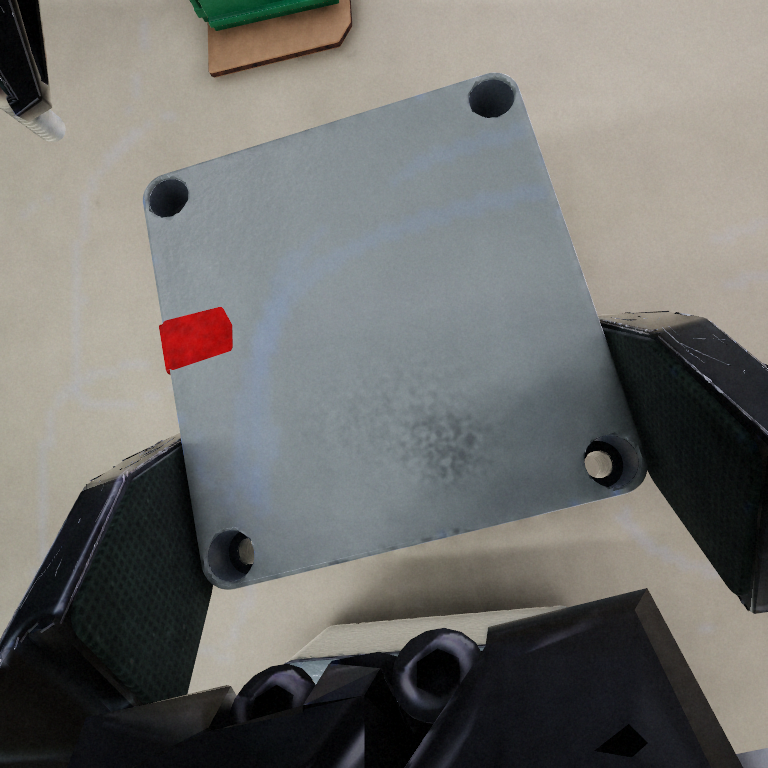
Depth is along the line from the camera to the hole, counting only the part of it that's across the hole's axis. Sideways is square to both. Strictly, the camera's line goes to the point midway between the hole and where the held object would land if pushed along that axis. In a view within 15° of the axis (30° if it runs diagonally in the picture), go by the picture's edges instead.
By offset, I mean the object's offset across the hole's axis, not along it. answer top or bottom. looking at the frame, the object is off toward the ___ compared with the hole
bottom
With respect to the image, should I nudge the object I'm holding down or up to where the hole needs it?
up
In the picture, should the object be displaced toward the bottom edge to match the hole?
No
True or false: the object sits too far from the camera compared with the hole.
True
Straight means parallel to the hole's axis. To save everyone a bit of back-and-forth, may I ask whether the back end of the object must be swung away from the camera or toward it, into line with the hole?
Away
